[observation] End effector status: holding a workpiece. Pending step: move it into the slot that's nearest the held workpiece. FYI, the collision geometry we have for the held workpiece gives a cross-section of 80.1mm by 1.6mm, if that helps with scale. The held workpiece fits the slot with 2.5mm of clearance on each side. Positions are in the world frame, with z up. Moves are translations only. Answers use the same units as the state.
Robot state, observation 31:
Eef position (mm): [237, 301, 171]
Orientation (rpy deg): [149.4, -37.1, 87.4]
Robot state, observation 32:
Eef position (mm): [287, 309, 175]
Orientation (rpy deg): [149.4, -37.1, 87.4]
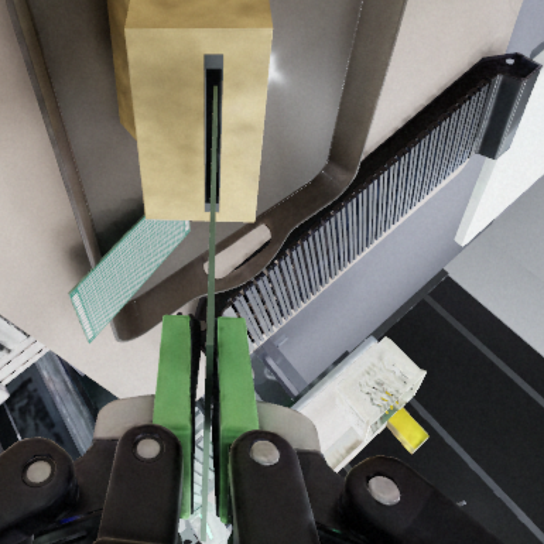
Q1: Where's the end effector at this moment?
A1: [287, 309, 175]
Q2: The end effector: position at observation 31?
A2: [237, 301, 171]
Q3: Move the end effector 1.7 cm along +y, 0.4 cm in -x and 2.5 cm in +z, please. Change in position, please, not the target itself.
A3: [-4, 17, 25]
